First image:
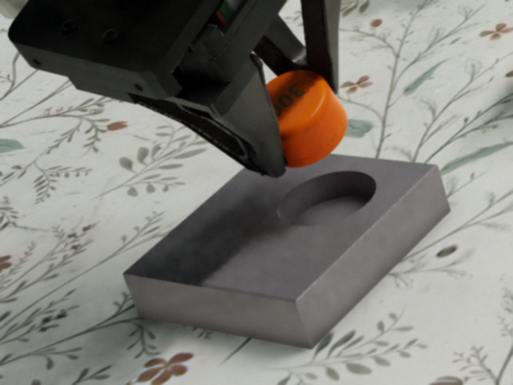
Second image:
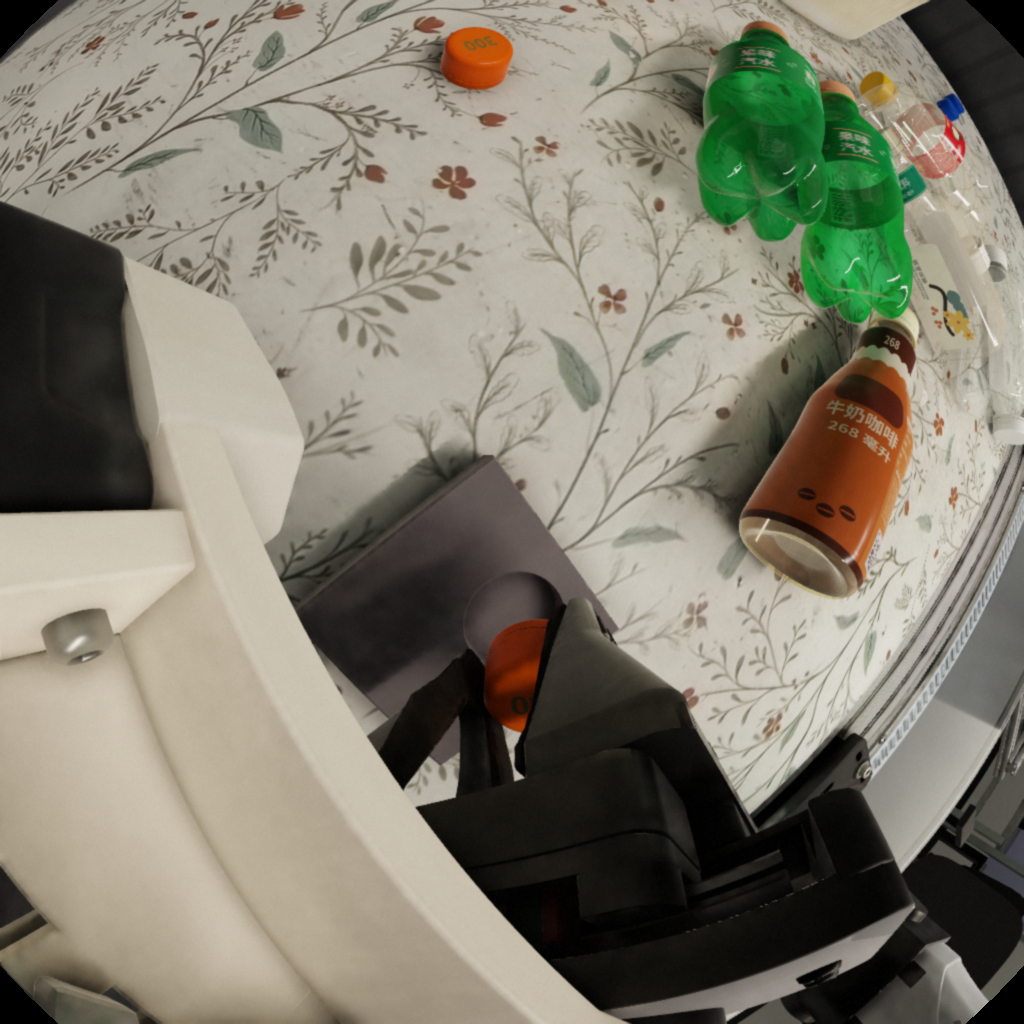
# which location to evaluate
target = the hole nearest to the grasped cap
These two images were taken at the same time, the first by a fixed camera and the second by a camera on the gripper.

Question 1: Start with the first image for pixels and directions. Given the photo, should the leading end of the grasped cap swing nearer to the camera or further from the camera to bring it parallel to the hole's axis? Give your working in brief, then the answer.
If it were straight, the grasped cap would be seen about 64° from end-on
It's seen about 47° from end-on
Its rear end leans 64 - 47 = 17° nearer to the camera, so its leading end points further from the camera
Answer: nearer

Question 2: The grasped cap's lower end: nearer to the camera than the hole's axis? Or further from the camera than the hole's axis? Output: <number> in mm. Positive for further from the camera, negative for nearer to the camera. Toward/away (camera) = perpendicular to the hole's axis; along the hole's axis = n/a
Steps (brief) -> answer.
The first image: leading end at (307, 133), hole at (326, 198)
The second image: leading end at (538, 660), hole at (515, 622)
Let g be the gap along the axis, d the offset away from the first image's camera, and s the offset to the right in the first image
s ≈ 0.6 mm
In the first image it looks 23.3 mm out along the axis: 0.89 g + 0.47 d = 23.3
In the second image it looks 13.1 mm out along the axis: 0.41 g - 0.69 d + 0.6 s = 13.1
Solving: g = 27.3 mm, d = -2.2 mm
Answer: -2.2

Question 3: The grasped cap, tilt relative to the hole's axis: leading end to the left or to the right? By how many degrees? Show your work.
Leading end at (307, 133)
10 mm back along its center line: (295, 115)
If it were straight, that would be at (299, 107)
The difference has a component of 5.9 px to the left
At about 2.93 px/mm, that's 5.9 / 2.93 = 2.0 mm
Its rear end leans asin(2.0 / 10) = 12° that way, so its leading end points to the right
Answer: 12° right
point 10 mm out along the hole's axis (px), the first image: (318, 173)
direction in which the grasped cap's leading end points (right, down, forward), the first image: [0.43, 0.59, 0.69]
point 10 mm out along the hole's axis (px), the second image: (522, 632)
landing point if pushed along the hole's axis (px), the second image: (516, 627)
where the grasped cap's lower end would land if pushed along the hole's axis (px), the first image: (329, 200)

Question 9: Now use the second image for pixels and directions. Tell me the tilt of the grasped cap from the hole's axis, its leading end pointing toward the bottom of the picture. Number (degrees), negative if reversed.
-16
